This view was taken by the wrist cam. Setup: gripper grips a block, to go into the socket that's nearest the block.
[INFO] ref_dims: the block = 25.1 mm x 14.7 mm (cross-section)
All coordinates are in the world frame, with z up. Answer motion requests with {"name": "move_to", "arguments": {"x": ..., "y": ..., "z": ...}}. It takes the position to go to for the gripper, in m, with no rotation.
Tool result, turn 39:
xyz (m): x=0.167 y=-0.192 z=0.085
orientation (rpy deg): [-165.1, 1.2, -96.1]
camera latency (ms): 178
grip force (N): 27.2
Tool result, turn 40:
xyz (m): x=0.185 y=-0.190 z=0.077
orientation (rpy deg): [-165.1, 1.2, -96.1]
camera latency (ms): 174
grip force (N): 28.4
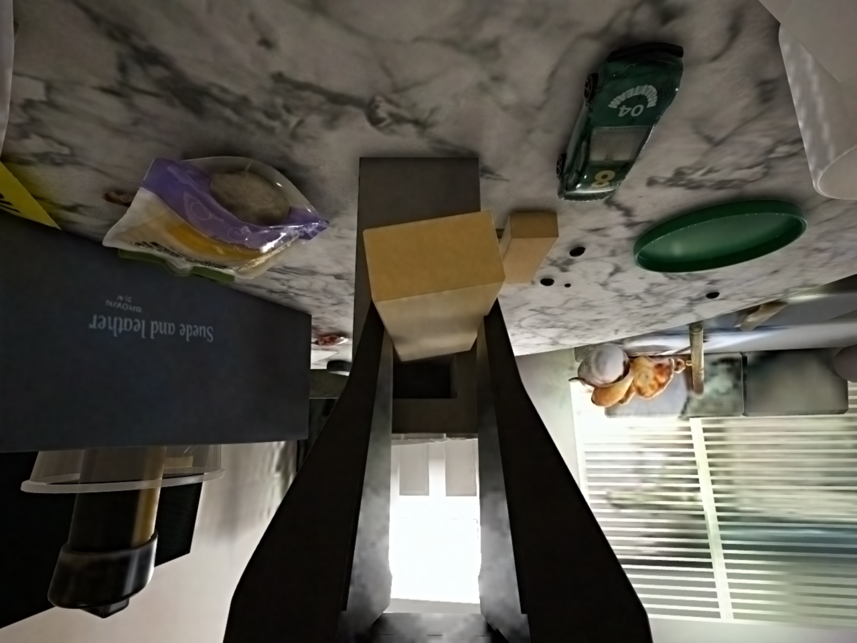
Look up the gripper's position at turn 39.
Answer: x=0.167 y=-0.192 z=0.085

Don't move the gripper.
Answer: {"name": "move_to", "arguments": {"x": 0.185, "y": -0.190, "z": 0.077}}
